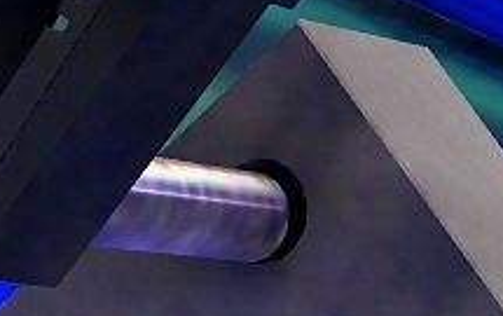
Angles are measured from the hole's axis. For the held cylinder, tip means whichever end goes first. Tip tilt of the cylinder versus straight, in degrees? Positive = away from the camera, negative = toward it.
-3°
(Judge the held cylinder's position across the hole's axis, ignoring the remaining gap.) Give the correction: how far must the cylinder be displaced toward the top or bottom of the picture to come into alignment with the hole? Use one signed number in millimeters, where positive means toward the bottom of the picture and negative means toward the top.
-0.8 mm
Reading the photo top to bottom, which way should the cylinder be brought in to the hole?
Toward the top
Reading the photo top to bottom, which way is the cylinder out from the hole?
Toward the bottom
